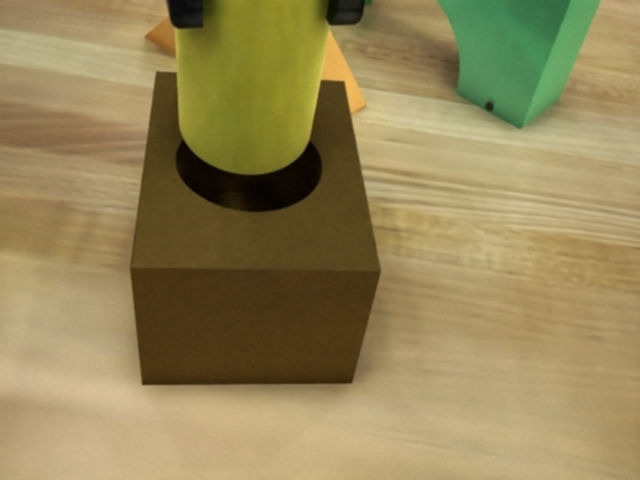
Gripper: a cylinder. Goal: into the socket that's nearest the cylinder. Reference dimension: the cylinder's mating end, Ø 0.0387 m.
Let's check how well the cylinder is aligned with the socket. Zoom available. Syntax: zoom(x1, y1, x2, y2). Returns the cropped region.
zoom(90, 0, 400, 310)
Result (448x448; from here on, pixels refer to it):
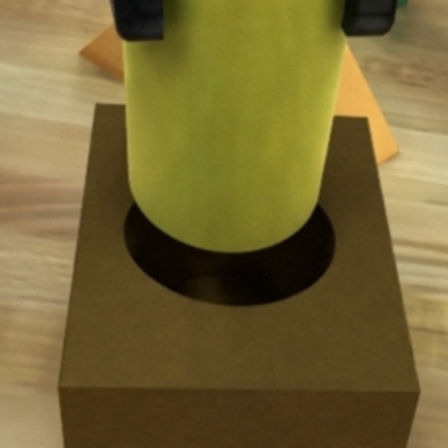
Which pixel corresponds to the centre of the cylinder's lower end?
(225, 177)
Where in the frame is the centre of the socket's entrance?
(231, 232)
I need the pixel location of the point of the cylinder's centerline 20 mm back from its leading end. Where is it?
(232, 102)
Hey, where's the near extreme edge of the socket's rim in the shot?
(227, 306)
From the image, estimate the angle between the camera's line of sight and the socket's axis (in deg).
50.9
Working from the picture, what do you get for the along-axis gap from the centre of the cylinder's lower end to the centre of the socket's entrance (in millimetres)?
5.3
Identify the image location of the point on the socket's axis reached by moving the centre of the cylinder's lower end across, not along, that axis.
(232, 211)
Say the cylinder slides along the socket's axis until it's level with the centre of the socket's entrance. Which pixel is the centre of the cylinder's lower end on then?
(224, 199)
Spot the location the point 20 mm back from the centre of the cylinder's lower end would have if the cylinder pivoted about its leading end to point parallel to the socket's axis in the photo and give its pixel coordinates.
(230, 89)
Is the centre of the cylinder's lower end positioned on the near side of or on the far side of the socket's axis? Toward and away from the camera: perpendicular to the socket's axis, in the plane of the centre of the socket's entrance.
far side
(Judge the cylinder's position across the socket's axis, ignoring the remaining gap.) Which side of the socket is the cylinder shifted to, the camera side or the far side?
The far side, 10.5 mm.
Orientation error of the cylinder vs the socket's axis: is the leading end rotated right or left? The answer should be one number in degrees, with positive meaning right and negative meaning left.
-1.5
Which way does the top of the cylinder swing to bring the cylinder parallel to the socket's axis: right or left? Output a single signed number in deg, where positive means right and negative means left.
-1.5
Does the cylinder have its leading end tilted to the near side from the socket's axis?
no
